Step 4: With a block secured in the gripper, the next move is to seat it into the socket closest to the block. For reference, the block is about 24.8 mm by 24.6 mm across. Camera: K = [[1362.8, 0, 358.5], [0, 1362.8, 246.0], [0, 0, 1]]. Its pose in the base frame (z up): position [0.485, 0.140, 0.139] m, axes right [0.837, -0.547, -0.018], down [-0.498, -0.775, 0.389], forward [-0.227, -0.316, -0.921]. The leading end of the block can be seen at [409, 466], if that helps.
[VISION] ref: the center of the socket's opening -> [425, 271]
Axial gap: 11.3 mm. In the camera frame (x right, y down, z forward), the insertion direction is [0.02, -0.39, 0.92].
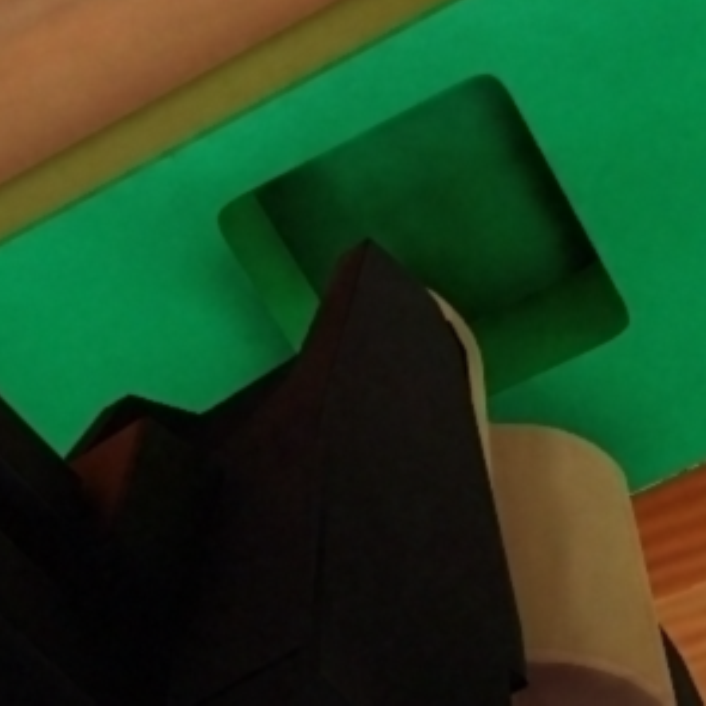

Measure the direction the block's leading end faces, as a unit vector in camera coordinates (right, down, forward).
[0.04, -0.45, 0.89]

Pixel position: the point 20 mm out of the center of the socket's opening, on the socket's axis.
[433, 389]

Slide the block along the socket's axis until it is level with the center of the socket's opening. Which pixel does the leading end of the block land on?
[407, 395]

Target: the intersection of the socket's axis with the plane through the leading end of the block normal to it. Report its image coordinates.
[429, 332]

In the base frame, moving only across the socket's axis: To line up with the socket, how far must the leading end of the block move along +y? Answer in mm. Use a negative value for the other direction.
9.0

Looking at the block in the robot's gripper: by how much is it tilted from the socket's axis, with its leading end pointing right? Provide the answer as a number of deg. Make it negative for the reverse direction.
1

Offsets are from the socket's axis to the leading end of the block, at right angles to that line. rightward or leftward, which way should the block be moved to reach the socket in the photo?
rightward

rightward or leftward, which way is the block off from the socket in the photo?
leftward

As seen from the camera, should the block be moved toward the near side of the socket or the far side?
near

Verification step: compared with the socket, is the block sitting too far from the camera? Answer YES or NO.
YES

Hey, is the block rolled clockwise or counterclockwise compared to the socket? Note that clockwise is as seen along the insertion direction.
counterclockwise

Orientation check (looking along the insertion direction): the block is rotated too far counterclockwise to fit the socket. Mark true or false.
True

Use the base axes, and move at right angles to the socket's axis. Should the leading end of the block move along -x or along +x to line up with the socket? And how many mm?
+x, 7.5 mm

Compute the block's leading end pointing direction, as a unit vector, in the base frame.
[0.06, 0.05, -1.00]

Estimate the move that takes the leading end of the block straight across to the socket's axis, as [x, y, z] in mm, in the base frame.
[7.5, 9.0, 0.0]

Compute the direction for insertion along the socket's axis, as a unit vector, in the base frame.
[0.00, 0.00, -1.00]

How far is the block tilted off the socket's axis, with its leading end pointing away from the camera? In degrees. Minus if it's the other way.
-4

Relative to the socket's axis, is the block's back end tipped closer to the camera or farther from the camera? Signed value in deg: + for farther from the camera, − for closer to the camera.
4
